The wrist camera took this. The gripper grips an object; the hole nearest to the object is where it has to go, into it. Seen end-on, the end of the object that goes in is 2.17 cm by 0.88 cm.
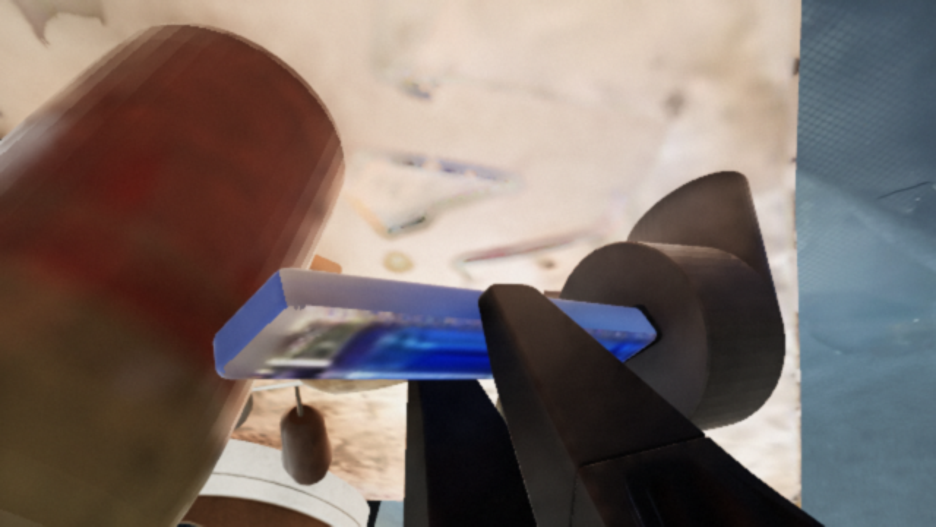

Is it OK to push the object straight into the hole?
Not yet. Swing the object's tail end 4.7° toward the bottom of the picture, pivoting on its leading end. Roll it 4.4° clockwise, as seen from its tail end. Shift the object 0.0010 m toward the top of the picture and 0.0018 m to the far side. Then slide it straight in.
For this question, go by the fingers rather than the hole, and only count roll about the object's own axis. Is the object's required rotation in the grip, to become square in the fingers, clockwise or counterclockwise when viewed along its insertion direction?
Clockwise
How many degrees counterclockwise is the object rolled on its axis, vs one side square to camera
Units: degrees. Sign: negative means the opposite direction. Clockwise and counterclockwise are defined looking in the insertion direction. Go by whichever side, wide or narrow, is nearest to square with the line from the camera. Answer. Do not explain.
32.1
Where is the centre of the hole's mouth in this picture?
(619, 340)
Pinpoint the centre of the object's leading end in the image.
(619, 345)
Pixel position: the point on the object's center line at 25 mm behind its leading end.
(534, 340)
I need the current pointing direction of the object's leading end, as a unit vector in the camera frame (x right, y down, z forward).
[0.82, 0.12, 0.56]
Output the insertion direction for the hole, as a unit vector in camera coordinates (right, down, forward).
[0.83, 0.03, 0.56]
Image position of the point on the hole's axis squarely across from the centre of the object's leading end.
(613, 341)
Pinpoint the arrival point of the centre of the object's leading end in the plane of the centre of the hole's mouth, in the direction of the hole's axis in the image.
(626, 344)
